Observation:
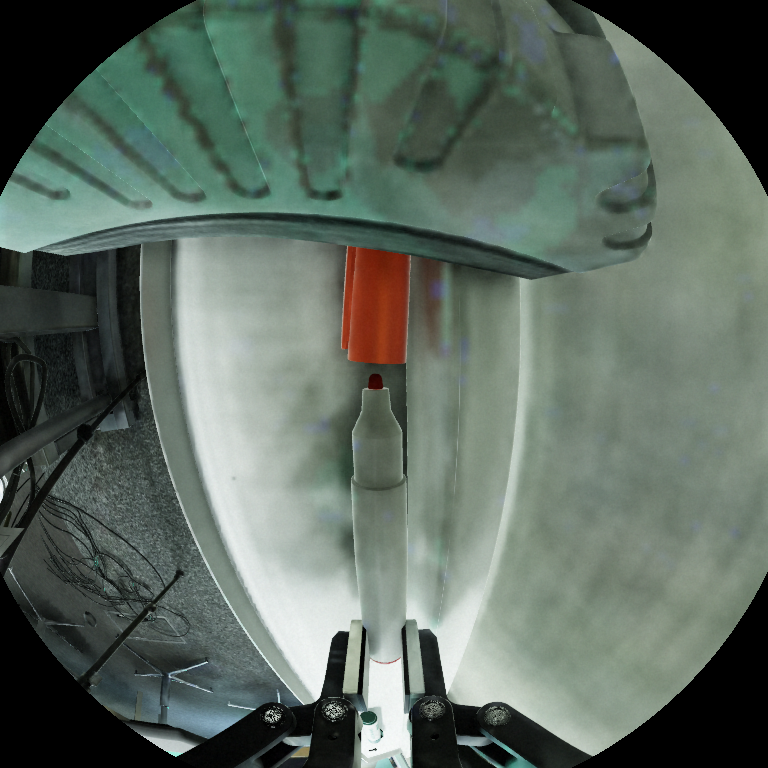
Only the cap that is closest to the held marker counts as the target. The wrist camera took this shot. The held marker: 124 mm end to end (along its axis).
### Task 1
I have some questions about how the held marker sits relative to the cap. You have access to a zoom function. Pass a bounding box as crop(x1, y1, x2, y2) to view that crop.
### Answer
crop(290, 350, 440, 500)
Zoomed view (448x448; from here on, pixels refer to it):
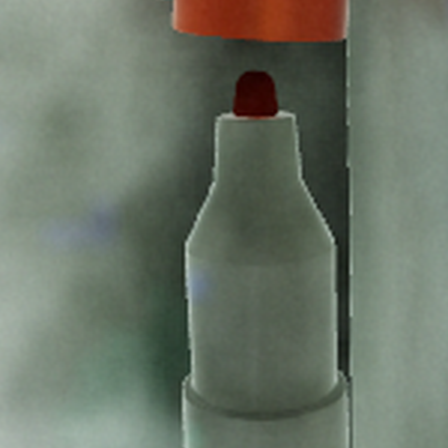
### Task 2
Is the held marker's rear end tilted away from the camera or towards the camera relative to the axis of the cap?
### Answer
towards
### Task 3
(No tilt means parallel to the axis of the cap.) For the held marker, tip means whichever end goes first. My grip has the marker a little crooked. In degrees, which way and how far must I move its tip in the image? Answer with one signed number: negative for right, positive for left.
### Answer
-5°
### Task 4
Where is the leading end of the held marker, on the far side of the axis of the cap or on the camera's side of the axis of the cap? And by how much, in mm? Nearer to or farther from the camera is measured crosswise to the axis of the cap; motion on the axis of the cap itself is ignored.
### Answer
Unclear from this view: somewhere between 12 mm to the camera's side and 2 mm to the far side. A closer look or another angle would help.
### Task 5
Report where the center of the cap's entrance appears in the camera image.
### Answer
[259, 31]
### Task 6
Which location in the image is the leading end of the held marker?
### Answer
[254, 70]
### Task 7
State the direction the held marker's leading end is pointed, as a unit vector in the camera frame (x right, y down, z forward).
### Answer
[-0.02, -0.99, -0.11]
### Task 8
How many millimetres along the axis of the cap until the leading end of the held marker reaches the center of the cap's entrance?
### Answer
3 mm
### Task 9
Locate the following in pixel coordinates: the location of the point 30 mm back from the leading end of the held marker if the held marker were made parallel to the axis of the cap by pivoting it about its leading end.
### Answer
[239, 374]
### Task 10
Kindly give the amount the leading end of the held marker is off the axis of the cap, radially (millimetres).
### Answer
2 mm
